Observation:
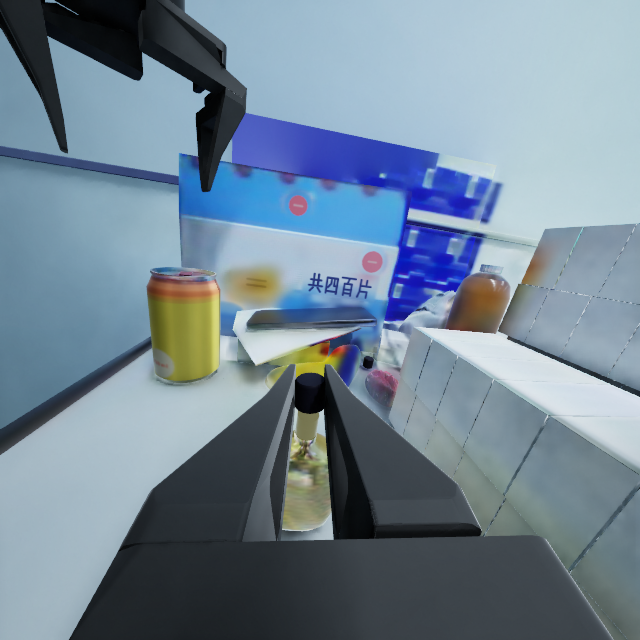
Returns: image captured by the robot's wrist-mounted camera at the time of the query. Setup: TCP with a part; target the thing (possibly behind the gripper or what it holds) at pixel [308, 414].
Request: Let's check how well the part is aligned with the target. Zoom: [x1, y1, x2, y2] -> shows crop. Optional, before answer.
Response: [260, 360, 370, 470]
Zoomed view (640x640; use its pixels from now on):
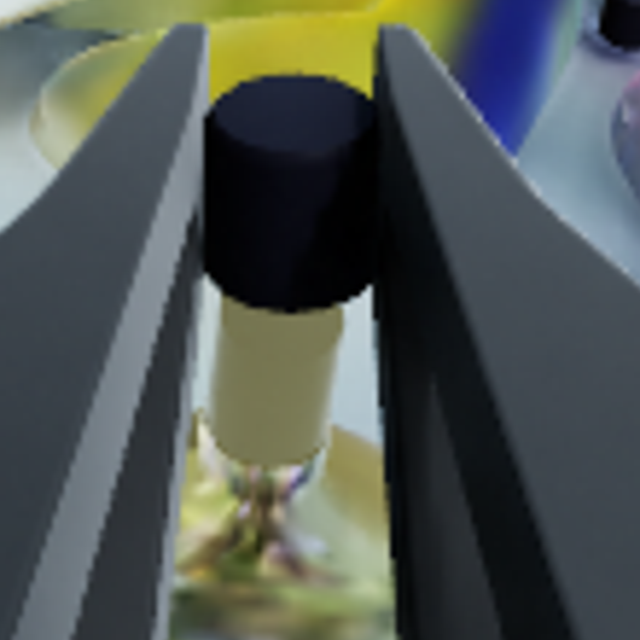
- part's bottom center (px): (291, 261)
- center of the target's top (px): (282, 314)
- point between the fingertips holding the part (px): (292, 78)
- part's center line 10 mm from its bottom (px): (294, 154)
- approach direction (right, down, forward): [-0.14, 0.94, 0.30]
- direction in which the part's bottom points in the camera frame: [-0.03, 0.97, 0.23]
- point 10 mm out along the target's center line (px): (295, 221)
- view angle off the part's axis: 56°
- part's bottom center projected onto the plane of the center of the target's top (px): (277, 355)
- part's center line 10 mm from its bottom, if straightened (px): (306, 159)
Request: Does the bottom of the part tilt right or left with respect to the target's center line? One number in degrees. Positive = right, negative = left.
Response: +6
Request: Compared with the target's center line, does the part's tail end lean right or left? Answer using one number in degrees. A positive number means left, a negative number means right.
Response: +6
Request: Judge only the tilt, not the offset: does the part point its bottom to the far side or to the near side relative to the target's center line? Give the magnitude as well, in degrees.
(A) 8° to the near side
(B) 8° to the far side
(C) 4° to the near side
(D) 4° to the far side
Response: C
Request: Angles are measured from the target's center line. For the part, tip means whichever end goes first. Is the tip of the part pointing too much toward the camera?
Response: Yes
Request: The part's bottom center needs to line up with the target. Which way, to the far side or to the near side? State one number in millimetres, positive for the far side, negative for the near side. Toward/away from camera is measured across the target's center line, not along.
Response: +5
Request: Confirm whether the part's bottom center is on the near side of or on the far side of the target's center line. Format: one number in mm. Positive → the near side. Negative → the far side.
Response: +5
